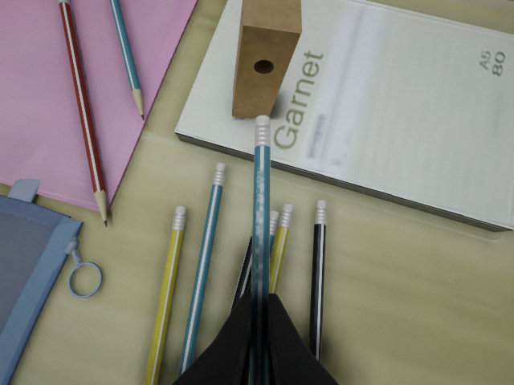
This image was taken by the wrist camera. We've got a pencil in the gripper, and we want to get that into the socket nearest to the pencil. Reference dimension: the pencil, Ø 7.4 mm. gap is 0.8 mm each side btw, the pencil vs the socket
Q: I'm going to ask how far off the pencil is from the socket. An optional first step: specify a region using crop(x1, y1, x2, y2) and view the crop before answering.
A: crop(170, 50, 360, 240)
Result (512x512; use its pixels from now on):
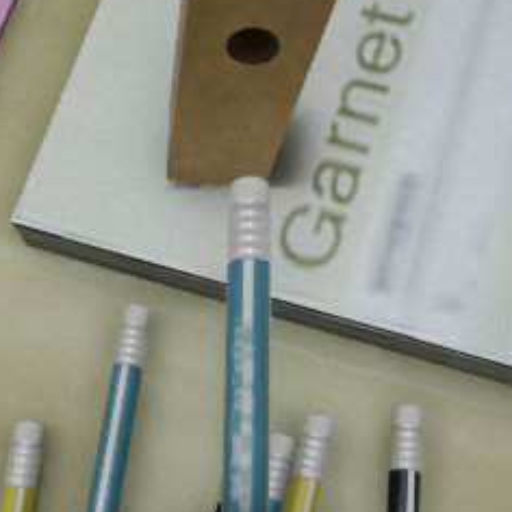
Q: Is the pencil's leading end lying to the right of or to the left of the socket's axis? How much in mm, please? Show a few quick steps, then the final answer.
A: Leading end at (250, 183), socket at (252, 46)
Gap along the axis ≈ 21.8 mm
Pushed straight in, it lands at (251, 72)
Its miss has a component of 0.7 px left
Scale that way ≈ 5.78 px/mm
Offset = 0.7 / 5.78 = 0.1 mm
=> 0.1 mm left
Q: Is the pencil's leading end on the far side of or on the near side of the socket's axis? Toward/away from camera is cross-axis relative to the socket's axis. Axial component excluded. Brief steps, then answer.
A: Leading end at (250, 183), socket at (252, 46)
Gap along the axis ≈ 21.8 mm
Pushed straight in, it lands at (251, 72)
Its miss has a component of 25.7 px to the far side
Scale that way ≈ 3.89 px/mm
Offset = 25.7 / 3.89 = 6.6 mm
=> far side
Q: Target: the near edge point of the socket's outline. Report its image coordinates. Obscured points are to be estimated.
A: (253, 27)
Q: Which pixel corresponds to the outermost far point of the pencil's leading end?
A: (250, 193)
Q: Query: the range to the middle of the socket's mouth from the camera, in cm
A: 13.4 cm
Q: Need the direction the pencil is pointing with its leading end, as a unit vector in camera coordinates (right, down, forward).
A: [0.02, -0.97, 0.24]
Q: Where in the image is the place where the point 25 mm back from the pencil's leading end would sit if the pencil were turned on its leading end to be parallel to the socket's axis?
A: (248, 322)
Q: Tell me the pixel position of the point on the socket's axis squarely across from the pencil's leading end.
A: (251, 162)
